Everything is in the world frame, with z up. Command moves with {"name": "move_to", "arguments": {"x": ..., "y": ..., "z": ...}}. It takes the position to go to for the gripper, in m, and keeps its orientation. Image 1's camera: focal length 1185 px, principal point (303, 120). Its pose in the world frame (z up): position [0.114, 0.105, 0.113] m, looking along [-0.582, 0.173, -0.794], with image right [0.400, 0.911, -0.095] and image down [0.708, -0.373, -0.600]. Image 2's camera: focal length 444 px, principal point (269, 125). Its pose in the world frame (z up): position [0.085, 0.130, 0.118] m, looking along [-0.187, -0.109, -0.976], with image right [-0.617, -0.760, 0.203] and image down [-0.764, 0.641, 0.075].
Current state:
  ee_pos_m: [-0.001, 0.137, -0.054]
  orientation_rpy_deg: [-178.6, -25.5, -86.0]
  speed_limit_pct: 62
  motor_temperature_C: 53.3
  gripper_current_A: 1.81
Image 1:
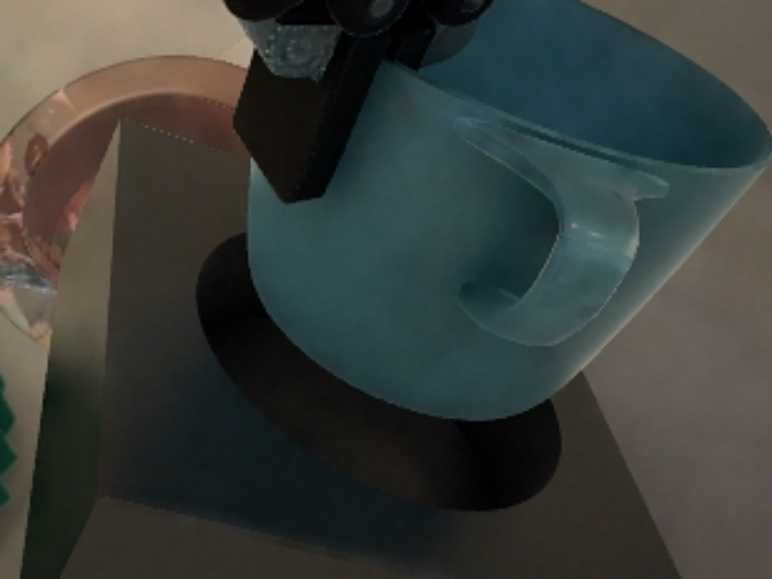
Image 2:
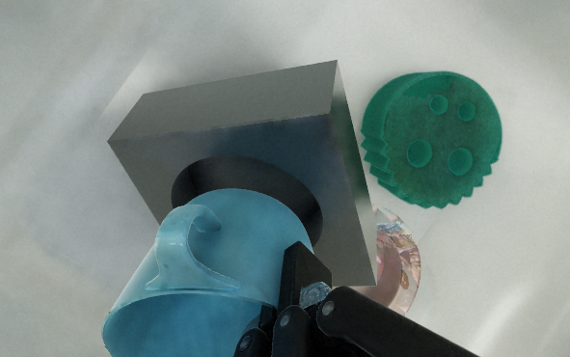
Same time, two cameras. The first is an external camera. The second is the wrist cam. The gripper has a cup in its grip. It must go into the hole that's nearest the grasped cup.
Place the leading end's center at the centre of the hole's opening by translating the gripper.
{"name": "move_to", "arguments": {"x": 0.003, "y": 0.131, "z": -0.056}}
